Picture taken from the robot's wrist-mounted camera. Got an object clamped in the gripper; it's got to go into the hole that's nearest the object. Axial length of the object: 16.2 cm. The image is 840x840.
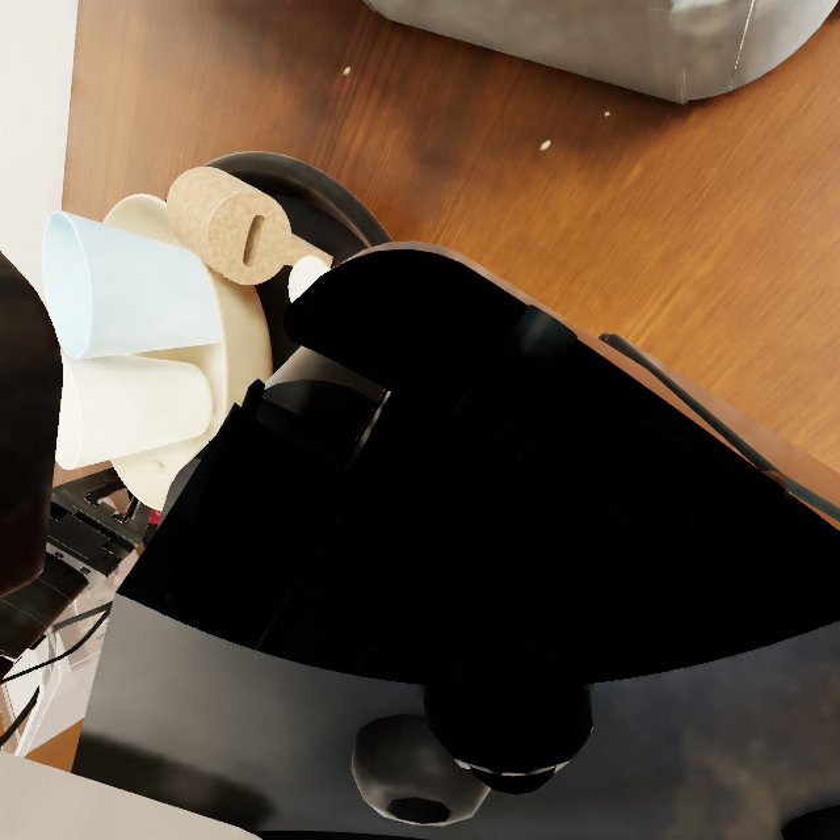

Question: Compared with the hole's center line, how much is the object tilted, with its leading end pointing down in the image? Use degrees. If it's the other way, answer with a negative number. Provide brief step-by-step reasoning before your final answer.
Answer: Leading end at (293, 271)
10 mm back along its center line: (306, 284)
If it were straight, that would be at (309, 281)
The difference has a component of 3.7 px down in the image
At about 2.61 px/mm, that's 3.7 / 2.61 = 1.4 mm
Its back end leans asin(1.4 / 10) = 8° that way, so its leading end points up in the image
Answer: -8
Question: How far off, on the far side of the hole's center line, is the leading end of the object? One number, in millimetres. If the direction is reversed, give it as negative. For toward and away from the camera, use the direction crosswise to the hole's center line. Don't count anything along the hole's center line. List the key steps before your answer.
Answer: Leading end at (293, 271), hole at (252, 241)
Gap along the axis ≈ 43.5 mm
Pushed straight in, it lands at (235, 233)
Its miss has a component of 18.5 px towards the camera
Scale that way ≈ 2.16 px/mm
Offset = 18.5 / 2.16 = 8.6 mm
Answer: -8.6
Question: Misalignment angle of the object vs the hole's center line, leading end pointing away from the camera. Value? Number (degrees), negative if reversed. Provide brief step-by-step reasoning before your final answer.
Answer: Leading end at (293, 271)
10 mm back along its center line: (306, 284)
If it were straight, that would be at (309, 281)
The difference has a component of 0.1 px towards the camera
At about 2.08 px/mm, that's 0.1 / 2.08 = 0.0 mm
Its back end leans asin(0.0 / 10) = 0° that way
Answer: 0
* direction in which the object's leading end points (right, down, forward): [-0.64, -0.65, 0.40]
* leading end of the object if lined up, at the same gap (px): (310, 277)
